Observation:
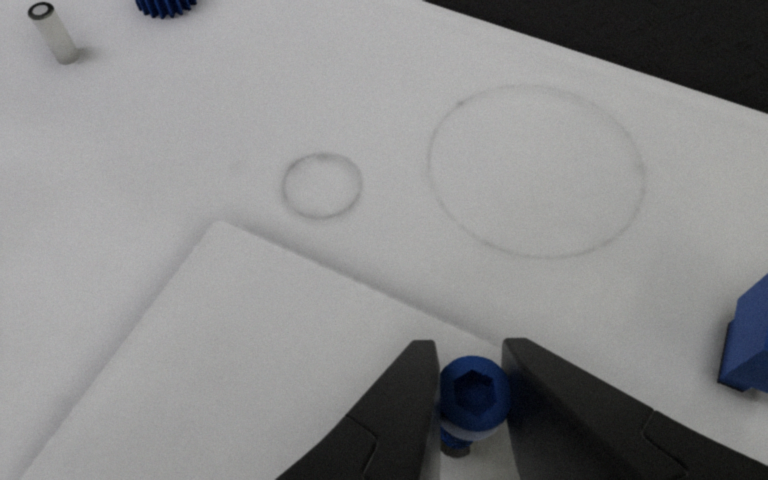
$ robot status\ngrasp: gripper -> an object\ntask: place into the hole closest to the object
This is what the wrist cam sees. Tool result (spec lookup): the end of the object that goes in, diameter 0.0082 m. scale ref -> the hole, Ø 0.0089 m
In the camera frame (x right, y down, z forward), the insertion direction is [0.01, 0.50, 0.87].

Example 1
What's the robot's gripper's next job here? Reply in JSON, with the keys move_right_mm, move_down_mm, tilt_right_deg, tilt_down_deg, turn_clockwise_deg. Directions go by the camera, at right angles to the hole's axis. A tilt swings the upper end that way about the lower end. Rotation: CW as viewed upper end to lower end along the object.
{"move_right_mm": 0.0, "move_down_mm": 0.7, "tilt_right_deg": -1, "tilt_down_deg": -1, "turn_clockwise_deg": 0}
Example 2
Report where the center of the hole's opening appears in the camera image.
(456, 434)
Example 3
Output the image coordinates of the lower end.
(456, 428)
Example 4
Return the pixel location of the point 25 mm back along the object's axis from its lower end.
(472, 396)
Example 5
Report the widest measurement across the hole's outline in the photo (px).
45 px
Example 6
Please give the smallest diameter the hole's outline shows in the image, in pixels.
42 px
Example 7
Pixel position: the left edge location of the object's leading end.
(436, 428)
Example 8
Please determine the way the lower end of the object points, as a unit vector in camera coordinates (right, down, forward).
[0.00, 0.48, 0.87]
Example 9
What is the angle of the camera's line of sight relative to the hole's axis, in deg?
14°
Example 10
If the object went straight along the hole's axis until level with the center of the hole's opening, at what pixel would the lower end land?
(455, 431)
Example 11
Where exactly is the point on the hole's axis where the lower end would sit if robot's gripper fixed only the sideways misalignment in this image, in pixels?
(457, 431)
